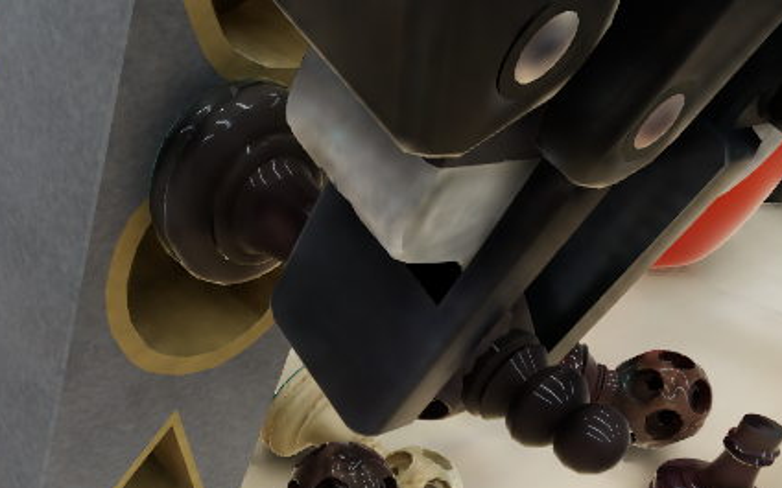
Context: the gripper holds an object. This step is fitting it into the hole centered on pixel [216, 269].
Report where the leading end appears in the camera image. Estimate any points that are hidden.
(229,173)
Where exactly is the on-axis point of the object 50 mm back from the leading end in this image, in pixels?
(481,364)
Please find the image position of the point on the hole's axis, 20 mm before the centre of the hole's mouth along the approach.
(292,334)
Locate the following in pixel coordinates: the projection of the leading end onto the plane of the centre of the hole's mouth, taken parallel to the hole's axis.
(221,167)
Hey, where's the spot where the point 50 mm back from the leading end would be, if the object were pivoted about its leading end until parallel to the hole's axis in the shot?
(485,359)
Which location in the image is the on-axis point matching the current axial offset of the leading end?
(223,275)
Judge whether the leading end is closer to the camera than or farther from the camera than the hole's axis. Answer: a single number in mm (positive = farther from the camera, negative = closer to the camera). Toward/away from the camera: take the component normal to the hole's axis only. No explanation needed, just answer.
-12.0
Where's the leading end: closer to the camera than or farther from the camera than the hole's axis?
closer
